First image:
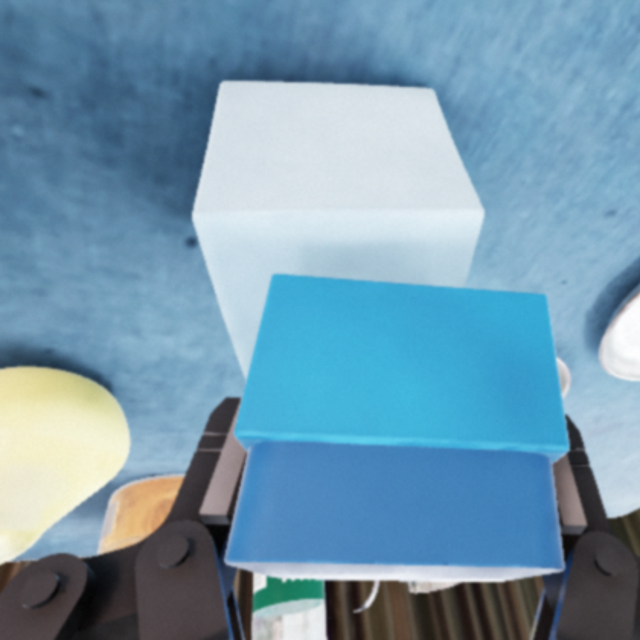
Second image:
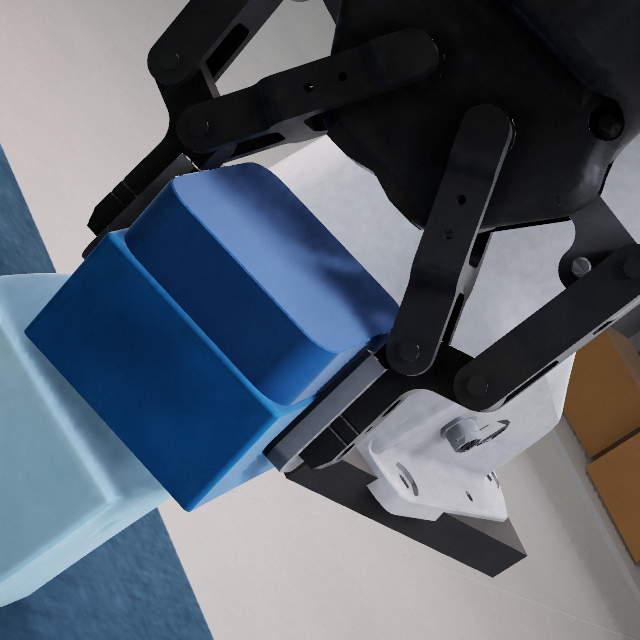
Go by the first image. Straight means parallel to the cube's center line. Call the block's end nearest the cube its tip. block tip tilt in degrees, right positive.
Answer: 12
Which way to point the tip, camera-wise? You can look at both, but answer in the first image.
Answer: Away from the camera.
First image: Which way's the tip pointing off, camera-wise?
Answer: Toward the camera.
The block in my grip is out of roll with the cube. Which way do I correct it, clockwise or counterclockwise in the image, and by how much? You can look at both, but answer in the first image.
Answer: Clockwise, by 2°.
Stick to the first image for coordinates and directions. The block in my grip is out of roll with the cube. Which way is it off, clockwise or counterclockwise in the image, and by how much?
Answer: Counterclockwise, by 2°.
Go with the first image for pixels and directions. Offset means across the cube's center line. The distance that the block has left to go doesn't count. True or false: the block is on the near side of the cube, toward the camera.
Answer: False
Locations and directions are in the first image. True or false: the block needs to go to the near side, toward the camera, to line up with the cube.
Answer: True
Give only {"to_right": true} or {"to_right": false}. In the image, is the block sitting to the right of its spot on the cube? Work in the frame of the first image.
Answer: {"to_right": true}
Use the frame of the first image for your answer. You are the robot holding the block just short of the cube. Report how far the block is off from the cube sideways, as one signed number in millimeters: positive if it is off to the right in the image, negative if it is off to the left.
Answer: +14.2 mm
